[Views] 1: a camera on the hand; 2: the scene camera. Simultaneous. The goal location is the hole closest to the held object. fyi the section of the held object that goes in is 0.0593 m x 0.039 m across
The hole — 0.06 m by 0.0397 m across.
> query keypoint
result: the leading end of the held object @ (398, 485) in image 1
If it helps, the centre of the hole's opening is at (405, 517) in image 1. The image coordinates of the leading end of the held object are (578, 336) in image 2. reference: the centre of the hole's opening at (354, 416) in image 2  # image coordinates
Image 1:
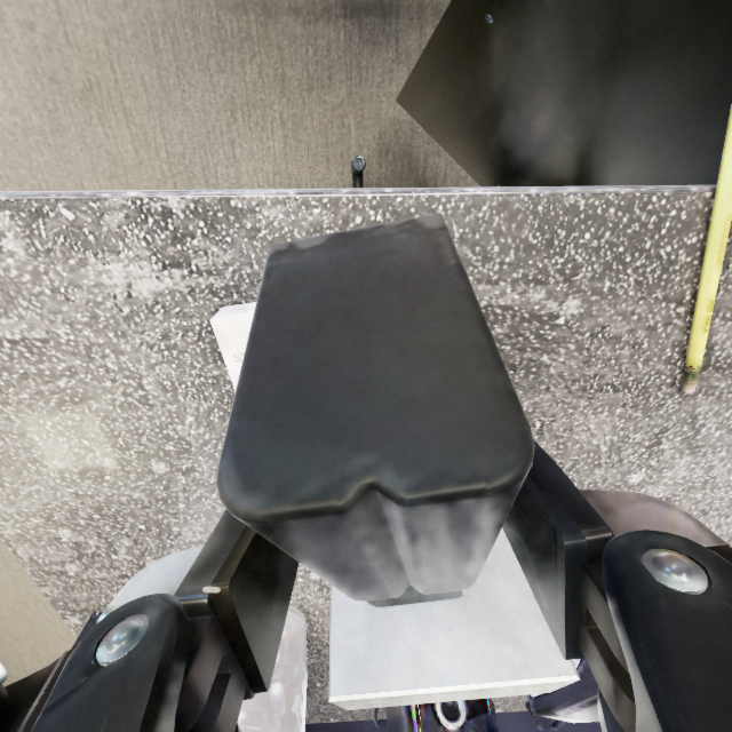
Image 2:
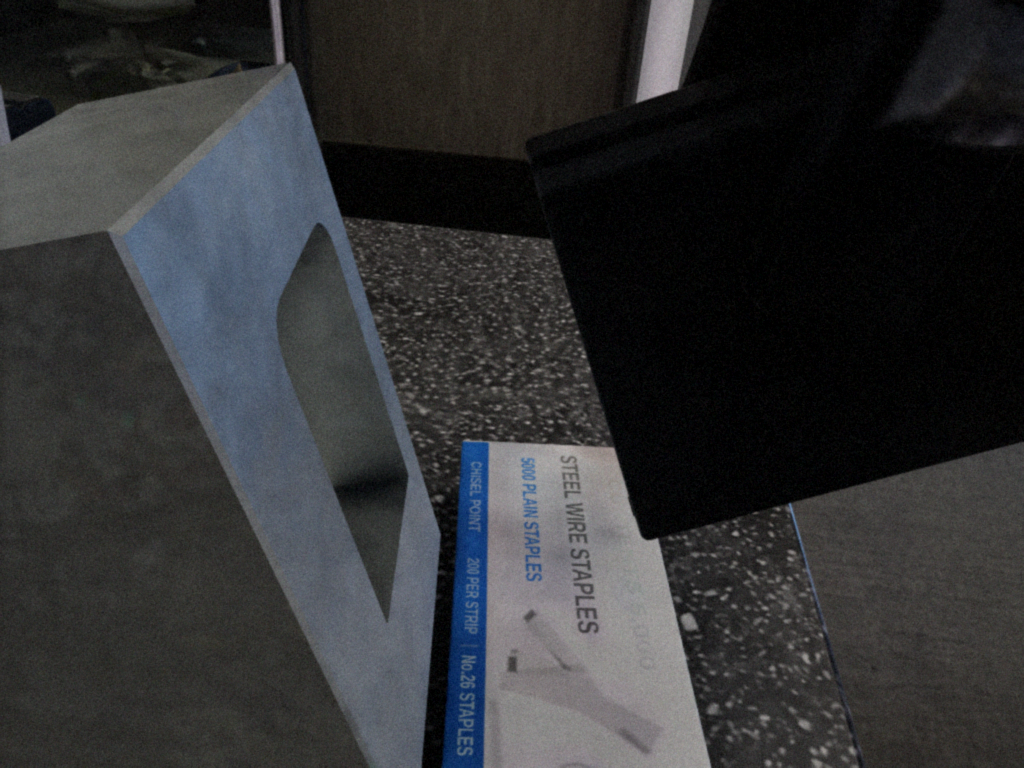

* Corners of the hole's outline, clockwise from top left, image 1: (355, 458), (439, 449), (476, 597), (360, 609)
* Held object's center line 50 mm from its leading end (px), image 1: (378, 395)
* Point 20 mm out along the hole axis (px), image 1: (403, 493)
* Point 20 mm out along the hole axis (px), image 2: (469, 398)
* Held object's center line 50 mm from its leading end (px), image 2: (885, 243)
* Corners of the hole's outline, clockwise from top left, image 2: (322, 210), (408, 475), (387, 625), (266, 320)
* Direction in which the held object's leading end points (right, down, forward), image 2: [-0.95, 0.28, 0.11]
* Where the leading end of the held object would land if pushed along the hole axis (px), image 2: (343, 374)
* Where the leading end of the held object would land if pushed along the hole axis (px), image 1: (404, 536)
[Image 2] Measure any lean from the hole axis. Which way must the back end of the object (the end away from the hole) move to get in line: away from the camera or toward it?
Away from the camera
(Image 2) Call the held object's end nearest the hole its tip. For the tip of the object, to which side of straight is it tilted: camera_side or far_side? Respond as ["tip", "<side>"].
["tip", "far_side"]
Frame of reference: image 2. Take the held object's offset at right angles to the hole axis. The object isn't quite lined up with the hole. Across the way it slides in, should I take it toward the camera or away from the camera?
away
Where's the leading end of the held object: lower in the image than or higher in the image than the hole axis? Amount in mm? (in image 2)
Higher, 7.3 mm
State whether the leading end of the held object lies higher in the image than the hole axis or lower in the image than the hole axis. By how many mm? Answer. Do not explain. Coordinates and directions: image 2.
Higher, 7.3 mm
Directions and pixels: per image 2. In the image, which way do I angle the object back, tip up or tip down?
Tip up
